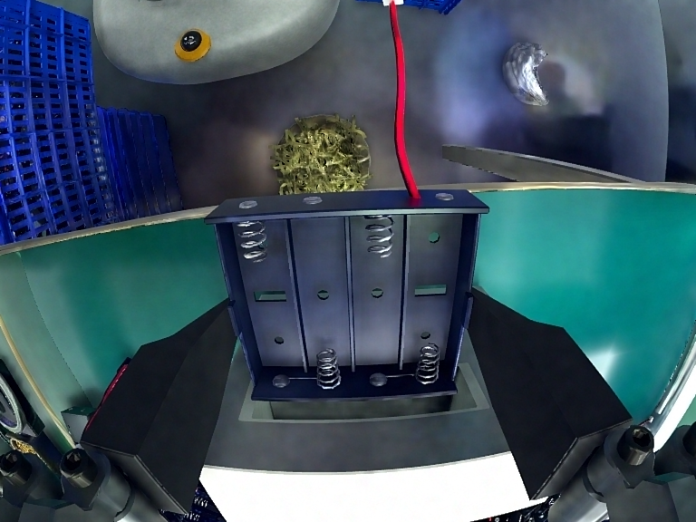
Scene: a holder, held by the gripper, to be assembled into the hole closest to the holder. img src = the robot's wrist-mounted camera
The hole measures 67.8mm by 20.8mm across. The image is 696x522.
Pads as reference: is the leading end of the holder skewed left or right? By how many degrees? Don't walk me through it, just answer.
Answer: 0°
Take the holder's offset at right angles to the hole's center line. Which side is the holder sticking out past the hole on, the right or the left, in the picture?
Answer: left
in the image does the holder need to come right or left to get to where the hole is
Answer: right
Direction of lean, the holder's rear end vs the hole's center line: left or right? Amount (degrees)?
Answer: left, 1°
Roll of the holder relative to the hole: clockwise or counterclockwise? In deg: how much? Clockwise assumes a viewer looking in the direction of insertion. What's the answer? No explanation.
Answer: clockwise, 1°
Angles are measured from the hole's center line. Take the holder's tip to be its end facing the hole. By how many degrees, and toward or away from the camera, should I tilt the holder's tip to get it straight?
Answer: 4 degrees, toward the camera.
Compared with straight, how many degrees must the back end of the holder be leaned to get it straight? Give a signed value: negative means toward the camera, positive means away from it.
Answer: +4°
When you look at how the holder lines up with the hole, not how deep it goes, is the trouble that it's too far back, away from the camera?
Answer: Yes
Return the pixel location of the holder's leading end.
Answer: [353, 384]
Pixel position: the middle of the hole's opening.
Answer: [364, 394]
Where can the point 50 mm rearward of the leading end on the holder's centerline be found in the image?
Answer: [347, 234]
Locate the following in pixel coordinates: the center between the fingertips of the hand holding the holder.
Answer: [350, 294]
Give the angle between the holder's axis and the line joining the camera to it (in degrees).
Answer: 43°
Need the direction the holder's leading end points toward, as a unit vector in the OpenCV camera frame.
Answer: [0.04, 0.90, 0.43]
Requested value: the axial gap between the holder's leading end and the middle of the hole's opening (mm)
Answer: 2.3 mm
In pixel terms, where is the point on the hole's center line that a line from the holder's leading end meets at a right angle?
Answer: [364, 389]
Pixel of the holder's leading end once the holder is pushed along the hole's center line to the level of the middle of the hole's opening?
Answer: [353, 390]
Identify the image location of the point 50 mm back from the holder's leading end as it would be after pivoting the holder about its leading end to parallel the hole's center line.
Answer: [349, 229]
